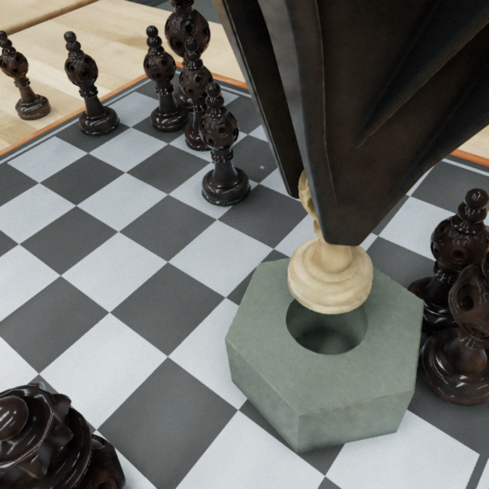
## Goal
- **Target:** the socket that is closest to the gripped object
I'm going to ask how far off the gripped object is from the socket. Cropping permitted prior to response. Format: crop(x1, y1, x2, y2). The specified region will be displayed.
crop(220, 210, 400, 390)
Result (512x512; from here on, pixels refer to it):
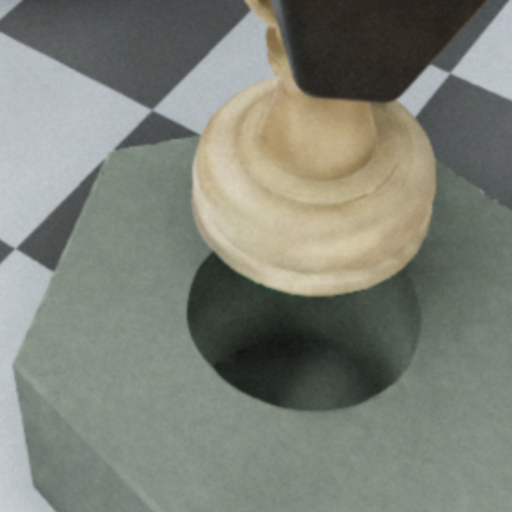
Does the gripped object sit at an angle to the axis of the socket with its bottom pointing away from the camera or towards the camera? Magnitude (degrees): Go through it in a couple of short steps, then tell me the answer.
If it were straight, the gripped object would be seen about 40° from end-on
It's seen about 39° from end-on
Its rear end leans 40 - 39 = 1° towards the camera, so its bottom points away from the camera
Final answer: Away, 1 deg
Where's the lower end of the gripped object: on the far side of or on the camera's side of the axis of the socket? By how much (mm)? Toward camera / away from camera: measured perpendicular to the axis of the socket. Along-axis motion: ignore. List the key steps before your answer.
Bottom at [308, 204], socket at [302, 308]
Gap along the axis ≈ 15.9 mm
Pushed straight in, it lands at [299, 281]
Its miss has a component of 26.1 px away from the camera
Scale that way ≈ 6.3 px/mm
Offset = 26.1 / 6.3 = 4.1 mm
Final answer: Far side, 4.1 mm
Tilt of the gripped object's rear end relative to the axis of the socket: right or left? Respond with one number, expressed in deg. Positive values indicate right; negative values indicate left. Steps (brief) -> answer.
Bottom at [308, 204]
10 mm back along its center line: [314, 151]
If it were straight, that would be at [314, 150]
The difference has a component of 0.2 px right
At about 8.76 px/mm, that's 0.2 / 8.76 = 0.0 mm
Its rear end leans asin(0.0 / 10) = 0° that way
Final answer: 0
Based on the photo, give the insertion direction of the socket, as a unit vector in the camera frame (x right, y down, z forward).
[0.06, 0.70, 0.72]
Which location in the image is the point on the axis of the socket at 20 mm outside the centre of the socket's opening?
[314, 210]
